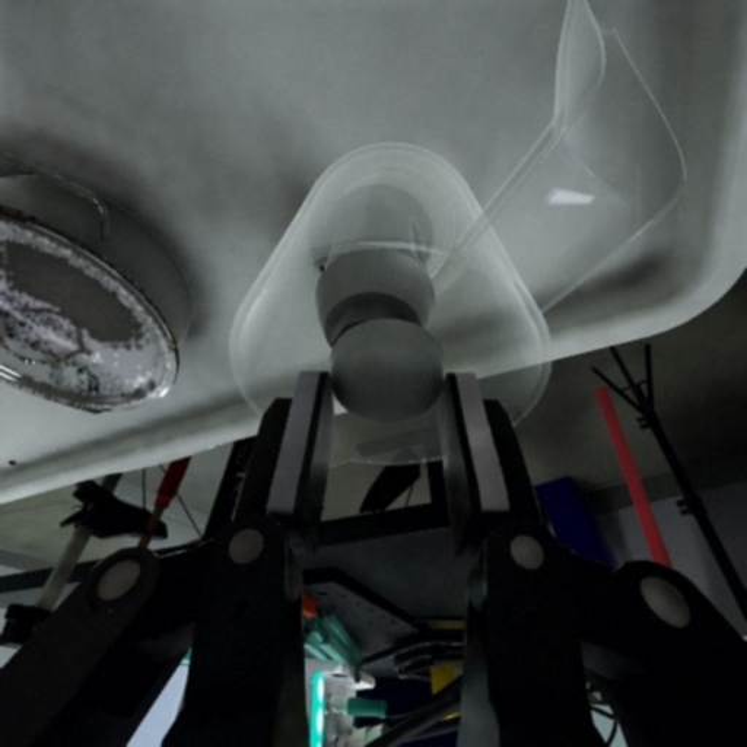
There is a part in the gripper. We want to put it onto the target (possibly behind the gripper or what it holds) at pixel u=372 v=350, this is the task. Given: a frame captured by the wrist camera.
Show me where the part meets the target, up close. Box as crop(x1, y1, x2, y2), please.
crop(290, 240, 470, 420)
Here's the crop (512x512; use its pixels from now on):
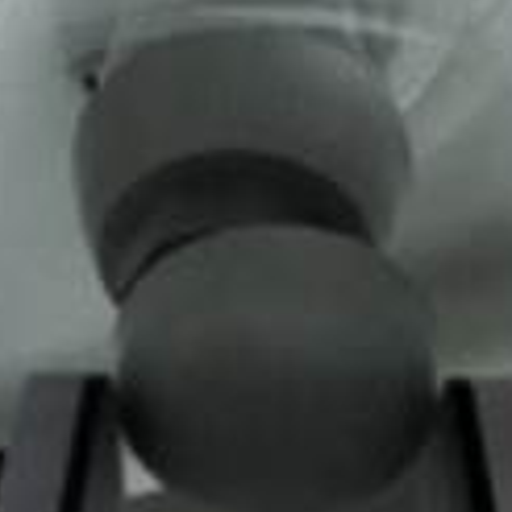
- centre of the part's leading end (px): [275, 354]
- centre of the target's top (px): [233, 316]
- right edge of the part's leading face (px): [438, 360]
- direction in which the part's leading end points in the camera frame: [0.03, -0.71, 0.71]
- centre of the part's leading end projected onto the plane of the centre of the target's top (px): [277, 277]

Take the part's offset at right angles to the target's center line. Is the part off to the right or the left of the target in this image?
The right

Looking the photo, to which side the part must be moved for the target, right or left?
Left

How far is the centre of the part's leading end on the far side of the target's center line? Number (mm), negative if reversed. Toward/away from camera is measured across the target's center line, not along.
-5.4
